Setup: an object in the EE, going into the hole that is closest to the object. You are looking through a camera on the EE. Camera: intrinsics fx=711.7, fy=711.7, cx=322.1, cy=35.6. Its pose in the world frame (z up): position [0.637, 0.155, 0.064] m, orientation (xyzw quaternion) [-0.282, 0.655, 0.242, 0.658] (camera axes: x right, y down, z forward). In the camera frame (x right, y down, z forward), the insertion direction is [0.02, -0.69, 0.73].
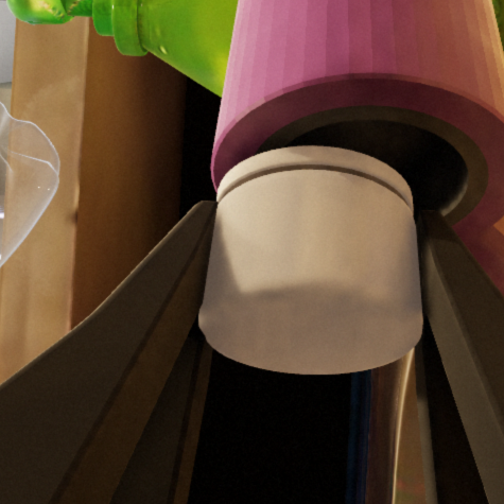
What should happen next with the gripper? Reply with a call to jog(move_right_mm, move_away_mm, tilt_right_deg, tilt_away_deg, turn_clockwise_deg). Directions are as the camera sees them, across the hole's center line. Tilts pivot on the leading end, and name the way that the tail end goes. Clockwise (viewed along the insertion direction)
jog(8.3, -1.3, 0, -3, 0)

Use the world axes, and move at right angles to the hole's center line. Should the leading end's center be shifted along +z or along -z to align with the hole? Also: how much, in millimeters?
-z, 8 mm

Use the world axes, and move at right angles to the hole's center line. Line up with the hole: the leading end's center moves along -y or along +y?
-y

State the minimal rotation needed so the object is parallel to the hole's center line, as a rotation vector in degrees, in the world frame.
[0, 0, 3]

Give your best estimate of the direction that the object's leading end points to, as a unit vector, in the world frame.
[1.00, -0.05, 0.01]

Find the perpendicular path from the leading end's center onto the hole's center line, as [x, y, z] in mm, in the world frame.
[0.0, -1.8, -8.2]
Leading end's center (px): (314, 200)
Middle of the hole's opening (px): (367, 183)
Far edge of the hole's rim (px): (365, 236)
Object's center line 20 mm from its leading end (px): (310, 328)
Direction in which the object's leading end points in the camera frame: [0.02, -0.72, 0.69]
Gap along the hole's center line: 2 mm
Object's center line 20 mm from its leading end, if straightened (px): (310, 325)
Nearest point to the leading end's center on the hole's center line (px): (367, 196)
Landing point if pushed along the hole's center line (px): (315, 187)
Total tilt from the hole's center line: 3°
